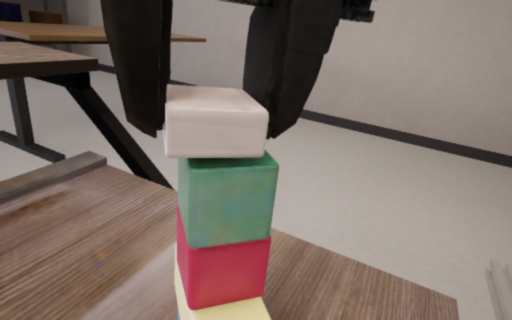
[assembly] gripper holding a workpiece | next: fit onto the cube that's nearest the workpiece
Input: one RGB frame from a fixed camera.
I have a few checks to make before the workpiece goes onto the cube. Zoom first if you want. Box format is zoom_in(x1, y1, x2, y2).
zoom_in(110, 30, 340, 260)
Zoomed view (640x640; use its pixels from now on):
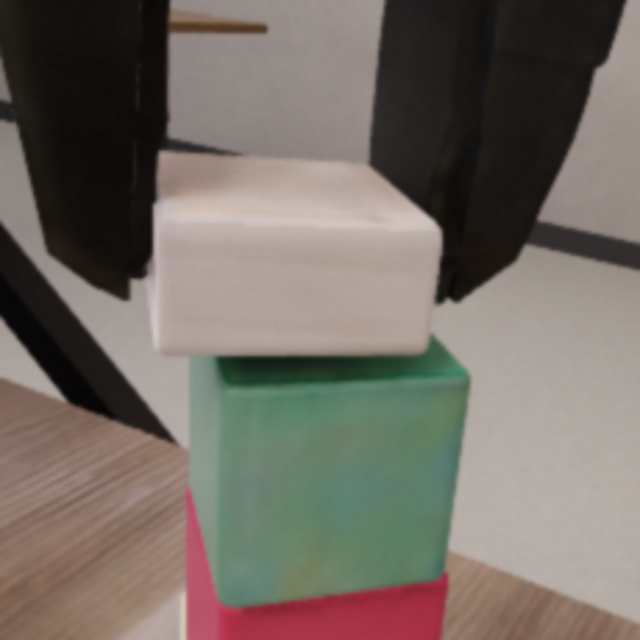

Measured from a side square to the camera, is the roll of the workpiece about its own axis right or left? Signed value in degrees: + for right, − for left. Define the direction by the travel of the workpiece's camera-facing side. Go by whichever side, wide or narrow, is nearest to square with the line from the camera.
11

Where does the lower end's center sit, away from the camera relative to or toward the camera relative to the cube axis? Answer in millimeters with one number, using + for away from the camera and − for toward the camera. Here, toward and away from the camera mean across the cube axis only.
-2

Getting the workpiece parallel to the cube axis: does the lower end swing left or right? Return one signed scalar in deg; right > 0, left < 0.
1

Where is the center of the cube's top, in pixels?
(323, 330)

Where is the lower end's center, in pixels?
(274, 309)

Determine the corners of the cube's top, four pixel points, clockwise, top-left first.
(186, 290), (396, 289), (480, 376), (222, 387)

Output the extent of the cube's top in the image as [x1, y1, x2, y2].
[186, 289, 480, 387]

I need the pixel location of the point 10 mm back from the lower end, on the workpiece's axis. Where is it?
(280, 228)

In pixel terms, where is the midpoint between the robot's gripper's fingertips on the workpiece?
(274, 266)

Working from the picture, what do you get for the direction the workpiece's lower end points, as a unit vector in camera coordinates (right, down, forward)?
[-0.12, 0.91, 0.39]

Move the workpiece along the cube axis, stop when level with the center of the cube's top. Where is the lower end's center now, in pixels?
(273, 331)

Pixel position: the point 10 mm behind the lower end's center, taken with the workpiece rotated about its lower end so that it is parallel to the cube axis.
(279, 228)
